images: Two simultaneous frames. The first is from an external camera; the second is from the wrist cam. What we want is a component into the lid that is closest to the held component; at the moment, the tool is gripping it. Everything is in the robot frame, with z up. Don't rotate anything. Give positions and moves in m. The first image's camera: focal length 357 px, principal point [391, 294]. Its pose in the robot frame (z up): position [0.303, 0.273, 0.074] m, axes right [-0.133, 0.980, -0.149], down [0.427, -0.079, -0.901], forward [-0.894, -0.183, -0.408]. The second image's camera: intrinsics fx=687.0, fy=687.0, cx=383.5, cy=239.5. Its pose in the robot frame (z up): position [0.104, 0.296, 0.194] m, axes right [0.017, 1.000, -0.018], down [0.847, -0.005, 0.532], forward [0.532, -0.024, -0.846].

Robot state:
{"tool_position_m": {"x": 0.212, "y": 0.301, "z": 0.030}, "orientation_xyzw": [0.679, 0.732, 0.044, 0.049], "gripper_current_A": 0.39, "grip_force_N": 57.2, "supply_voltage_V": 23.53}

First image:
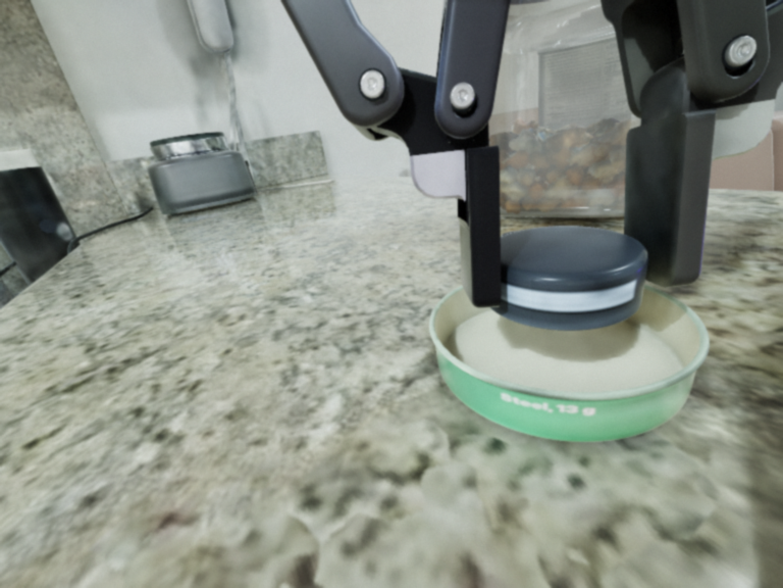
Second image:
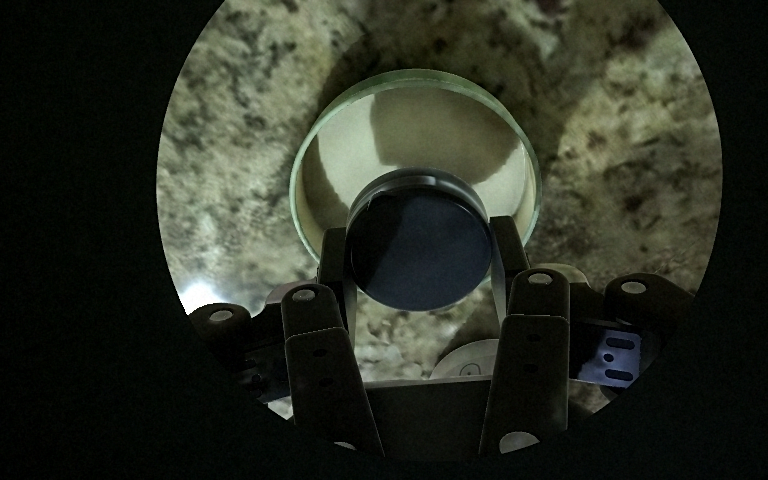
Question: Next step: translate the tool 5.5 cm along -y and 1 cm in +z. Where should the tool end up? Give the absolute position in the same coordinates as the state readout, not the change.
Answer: {"x": 0.212, "y": 0.246, "z": 0.040}
